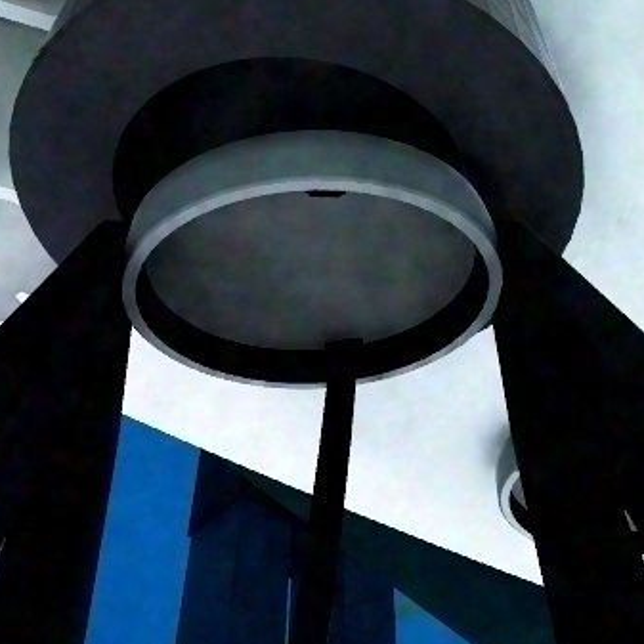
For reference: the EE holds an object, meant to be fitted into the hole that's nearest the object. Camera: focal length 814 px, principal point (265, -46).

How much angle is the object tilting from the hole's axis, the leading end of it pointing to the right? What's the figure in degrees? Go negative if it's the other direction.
-6
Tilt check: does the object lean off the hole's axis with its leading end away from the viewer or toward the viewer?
toward
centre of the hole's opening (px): (287, 199)
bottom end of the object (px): (308, 236)
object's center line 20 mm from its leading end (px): (317, 390)
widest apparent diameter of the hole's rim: 358 px
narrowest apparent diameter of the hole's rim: 256 px
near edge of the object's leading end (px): (320, 120)
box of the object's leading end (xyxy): [135, 120, 481, 325]
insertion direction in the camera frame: [0.09, -0.50, 0.86]
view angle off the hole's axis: 47°
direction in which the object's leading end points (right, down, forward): [-0.01, -0.60, 0.80]
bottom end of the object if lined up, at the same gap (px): (284, 234)
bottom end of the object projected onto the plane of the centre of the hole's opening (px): (309, 201)
